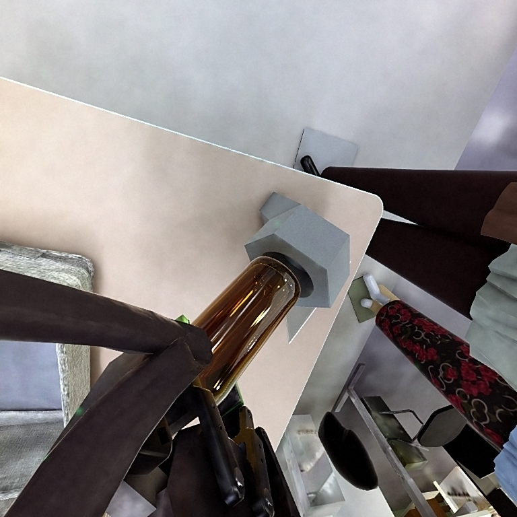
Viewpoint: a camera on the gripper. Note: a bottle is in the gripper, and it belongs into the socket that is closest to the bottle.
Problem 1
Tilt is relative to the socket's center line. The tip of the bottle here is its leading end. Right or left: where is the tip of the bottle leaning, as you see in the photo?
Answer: right
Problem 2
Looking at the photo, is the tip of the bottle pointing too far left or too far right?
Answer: It's pointing too far right.
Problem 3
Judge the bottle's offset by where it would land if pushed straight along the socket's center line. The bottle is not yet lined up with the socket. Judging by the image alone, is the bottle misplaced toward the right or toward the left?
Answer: Toward the left
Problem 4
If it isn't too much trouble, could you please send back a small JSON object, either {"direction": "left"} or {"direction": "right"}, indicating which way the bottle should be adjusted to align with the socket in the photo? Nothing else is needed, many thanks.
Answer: {"direction": "right"}
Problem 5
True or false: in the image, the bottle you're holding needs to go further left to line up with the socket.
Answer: False
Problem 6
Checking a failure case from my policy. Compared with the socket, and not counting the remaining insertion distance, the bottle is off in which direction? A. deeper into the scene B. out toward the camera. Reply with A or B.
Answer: A
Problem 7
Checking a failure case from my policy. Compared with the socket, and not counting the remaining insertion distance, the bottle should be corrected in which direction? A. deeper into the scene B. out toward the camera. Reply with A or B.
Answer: B
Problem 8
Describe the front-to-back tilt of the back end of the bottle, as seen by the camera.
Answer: Leaning away from the camera
